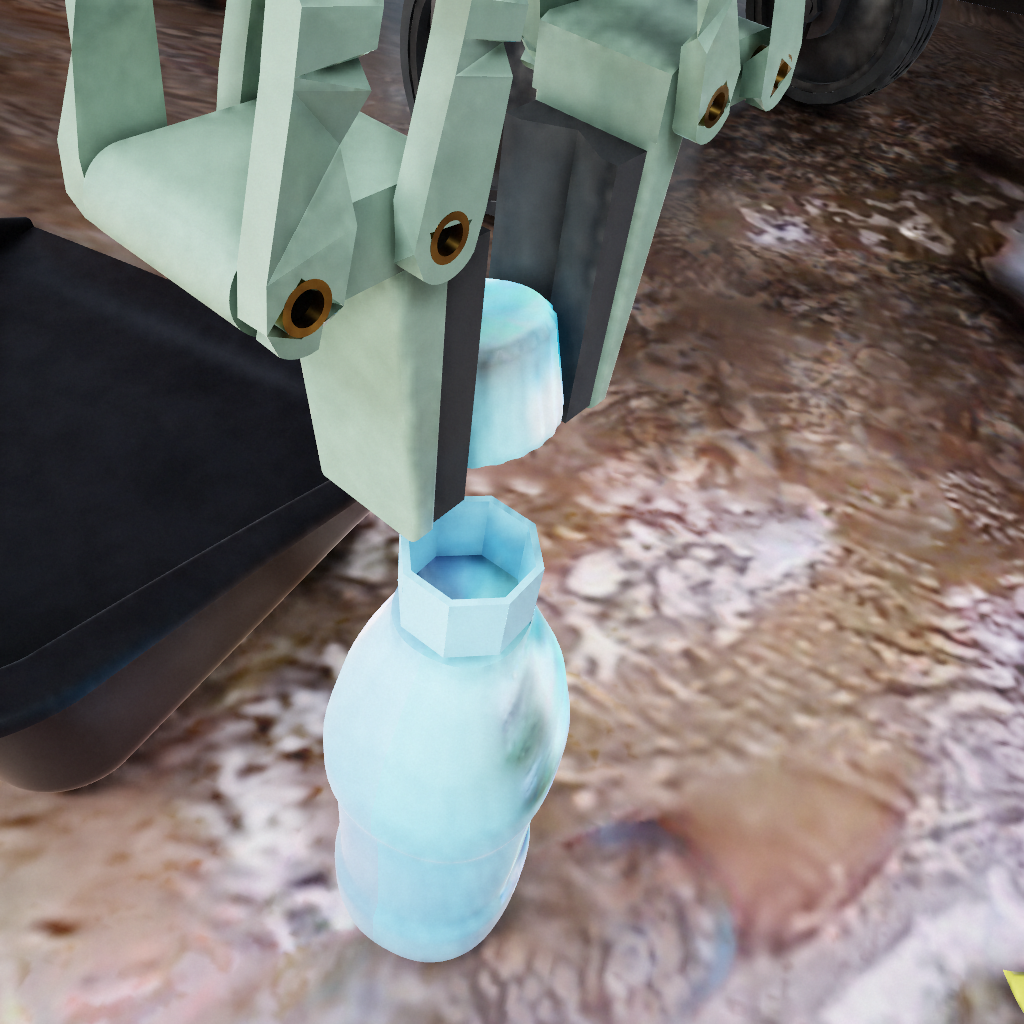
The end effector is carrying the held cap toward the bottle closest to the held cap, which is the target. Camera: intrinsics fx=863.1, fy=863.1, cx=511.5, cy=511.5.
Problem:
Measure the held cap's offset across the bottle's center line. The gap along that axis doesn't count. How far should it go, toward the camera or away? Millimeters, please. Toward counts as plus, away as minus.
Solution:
+17.2 mm
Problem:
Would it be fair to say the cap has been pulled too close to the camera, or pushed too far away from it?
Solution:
pushed
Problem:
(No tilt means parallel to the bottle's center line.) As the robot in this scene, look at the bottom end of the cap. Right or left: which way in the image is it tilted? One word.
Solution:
right
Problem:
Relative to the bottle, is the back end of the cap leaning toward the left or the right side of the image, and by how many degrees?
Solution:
Toward the left side, 11.8 degrees
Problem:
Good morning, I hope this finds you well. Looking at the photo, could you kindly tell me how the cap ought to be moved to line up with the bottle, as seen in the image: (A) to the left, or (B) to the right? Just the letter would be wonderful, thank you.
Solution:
B
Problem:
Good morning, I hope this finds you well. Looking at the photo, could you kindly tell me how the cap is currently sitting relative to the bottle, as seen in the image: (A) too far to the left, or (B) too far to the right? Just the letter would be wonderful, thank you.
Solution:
A
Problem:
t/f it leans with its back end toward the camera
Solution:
false
